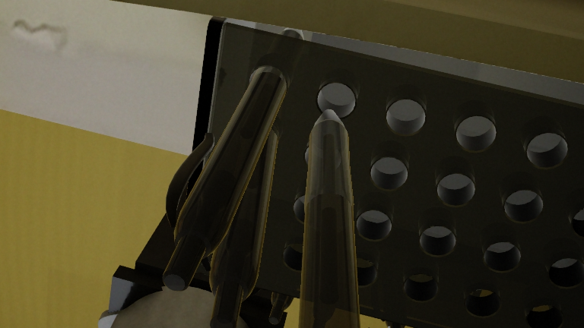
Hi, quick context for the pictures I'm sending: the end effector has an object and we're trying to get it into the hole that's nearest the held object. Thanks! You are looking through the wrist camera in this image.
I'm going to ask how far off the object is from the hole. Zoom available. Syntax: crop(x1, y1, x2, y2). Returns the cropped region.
crop(270, 50, 380, 160)
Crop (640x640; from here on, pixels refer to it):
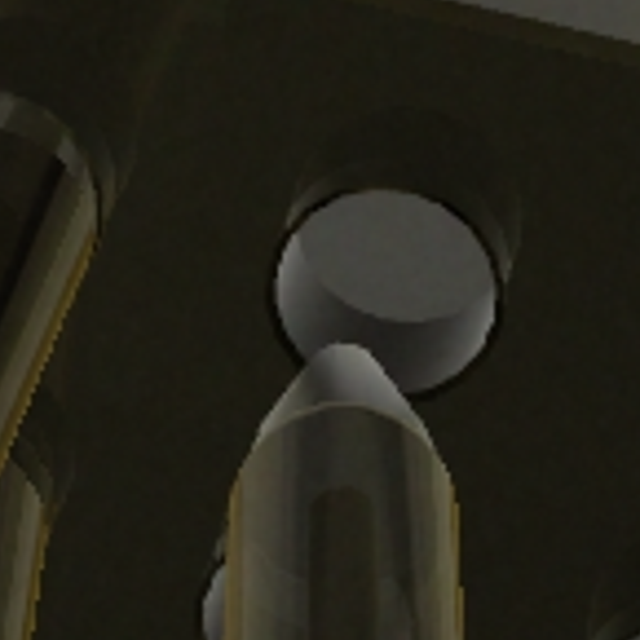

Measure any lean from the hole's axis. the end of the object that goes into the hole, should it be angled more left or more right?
right

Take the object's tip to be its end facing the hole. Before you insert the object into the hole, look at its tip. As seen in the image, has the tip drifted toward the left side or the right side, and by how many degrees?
The left side, 6 degrees

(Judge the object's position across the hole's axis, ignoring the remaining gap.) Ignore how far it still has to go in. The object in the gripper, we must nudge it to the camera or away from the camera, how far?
To the camera, 4.1 mm.

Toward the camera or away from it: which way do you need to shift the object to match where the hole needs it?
Toward

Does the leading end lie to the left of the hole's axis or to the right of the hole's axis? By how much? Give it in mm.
left, 1.1 mm

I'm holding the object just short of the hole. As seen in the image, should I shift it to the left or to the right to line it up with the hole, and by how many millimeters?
To the right, 1.1 mm

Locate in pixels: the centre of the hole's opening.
[385, 296]

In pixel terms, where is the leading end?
[342, 370]

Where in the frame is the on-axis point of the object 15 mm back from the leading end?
[342, 497]

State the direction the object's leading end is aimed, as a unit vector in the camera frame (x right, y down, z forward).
[0.05, -0.46, 0.89]

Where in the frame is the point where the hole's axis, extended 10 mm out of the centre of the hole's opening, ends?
[364, 373]

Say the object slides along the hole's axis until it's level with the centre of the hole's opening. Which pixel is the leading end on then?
[344, 364]
